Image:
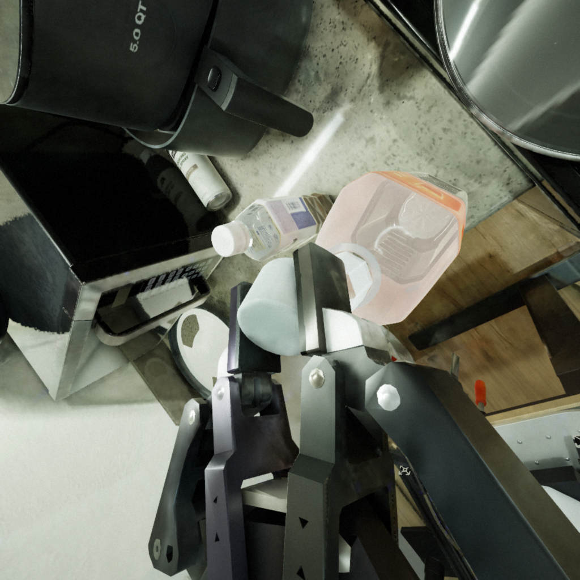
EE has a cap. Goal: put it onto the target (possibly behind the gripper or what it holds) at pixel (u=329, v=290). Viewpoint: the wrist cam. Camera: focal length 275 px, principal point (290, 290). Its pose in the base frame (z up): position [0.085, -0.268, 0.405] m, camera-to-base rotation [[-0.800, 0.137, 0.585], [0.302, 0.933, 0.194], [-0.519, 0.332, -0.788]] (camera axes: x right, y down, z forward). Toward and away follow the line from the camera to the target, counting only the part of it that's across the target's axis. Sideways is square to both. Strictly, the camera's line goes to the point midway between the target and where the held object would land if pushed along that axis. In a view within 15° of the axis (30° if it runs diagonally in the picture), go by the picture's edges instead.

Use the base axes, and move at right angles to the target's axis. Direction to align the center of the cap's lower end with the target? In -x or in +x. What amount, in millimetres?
-x, 9 mm
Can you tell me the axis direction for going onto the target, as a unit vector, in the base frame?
[0.00, 0.00, -1.00]
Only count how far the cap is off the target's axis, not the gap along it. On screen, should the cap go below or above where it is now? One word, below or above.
below
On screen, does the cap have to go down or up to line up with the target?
Down
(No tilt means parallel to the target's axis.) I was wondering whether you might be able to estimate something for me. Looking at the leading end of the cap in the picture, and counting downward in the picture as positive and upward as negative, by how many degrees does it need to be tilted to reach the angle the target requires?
+23°
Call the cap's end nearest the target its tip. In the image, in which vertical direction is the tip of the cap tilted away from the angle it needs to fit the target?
Up
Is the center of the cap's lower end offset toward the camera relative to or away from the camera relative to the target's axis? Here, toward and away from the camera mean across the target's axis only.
away
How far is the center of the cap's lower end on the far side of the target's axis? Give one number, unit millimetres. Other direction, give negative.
6
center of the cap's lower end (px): (294, 288)
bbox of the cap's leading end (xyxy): [259, 257, 331, 315]
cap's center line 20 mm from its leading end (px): (278, 324)
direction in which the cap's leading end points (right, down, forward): [0.30, -0.65, 0.70]
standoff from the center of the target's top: 12 mm
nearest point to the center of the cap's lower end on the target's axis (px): (317, 300)
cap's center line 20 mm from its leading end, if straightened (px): (265, 307)
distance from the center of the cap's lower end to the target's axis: 11 mm
